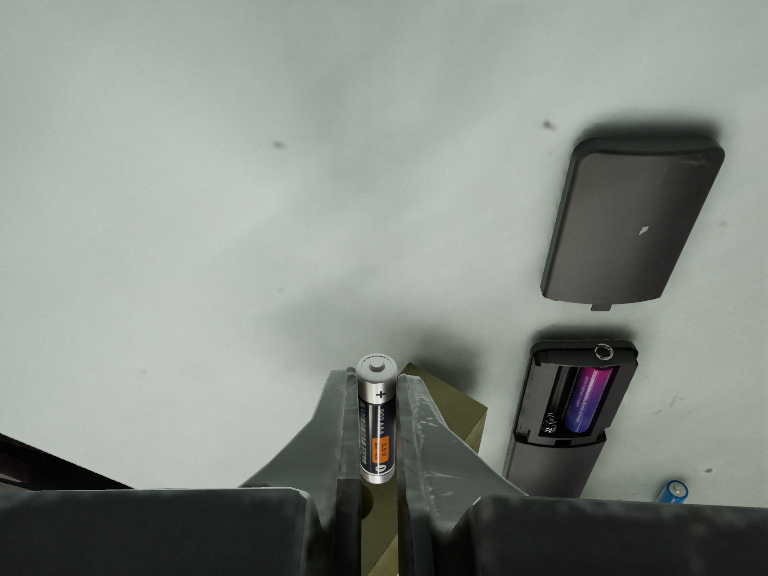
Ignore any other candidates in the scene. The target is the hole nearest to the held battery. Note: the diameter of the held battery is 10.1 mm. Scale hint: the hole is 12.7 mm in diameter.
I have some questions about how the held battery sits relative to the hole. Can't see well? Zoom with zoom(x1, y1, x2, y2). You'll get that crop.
zoom(300, 350, 470, 520)
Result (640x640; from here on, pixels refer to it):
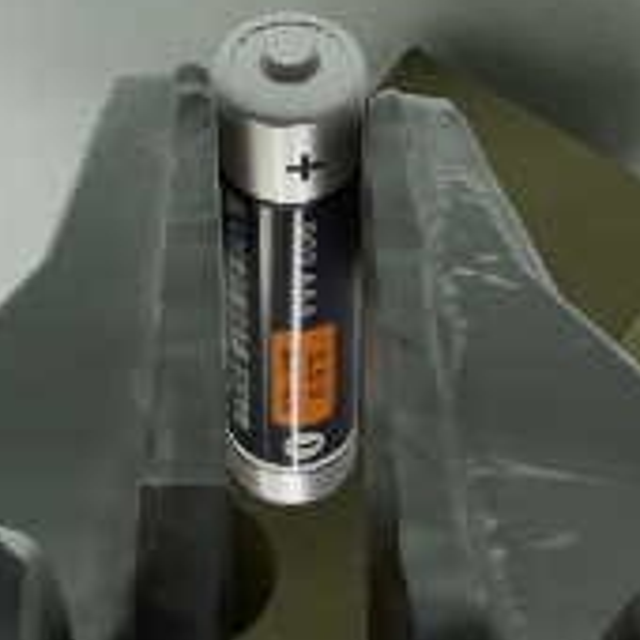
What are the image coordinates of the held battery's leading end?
(291, 451)
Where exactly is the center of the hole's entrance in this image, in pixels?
(203, 571)
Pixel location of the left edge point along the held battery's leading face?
(226, 456)
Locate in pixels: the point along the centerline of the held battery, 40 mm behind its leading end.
(289, 90)
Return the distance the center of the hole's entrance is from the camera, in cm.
19.3 cm
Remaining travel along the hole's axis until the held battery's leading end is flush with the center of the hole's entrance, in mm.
20.9 mm
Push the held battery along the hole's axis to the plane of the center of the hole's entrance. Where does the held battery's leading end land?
(296, 567)
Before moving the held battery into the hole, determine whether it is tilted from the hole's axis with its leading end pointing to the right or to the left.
left
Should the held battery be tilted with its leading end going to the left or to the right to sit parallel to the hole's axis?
right
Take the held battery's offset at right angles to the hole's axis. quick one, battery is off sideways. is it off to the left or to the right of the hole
to the right
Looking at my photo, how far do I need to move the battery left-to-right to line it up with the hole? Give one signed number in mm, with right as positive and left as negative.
-7.9 mm
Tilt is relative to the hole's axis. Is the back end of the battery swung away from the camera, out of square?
Yes
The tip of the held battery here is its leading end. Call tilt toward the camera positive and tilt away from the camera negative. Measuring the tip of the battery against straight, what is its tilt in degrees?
+8°
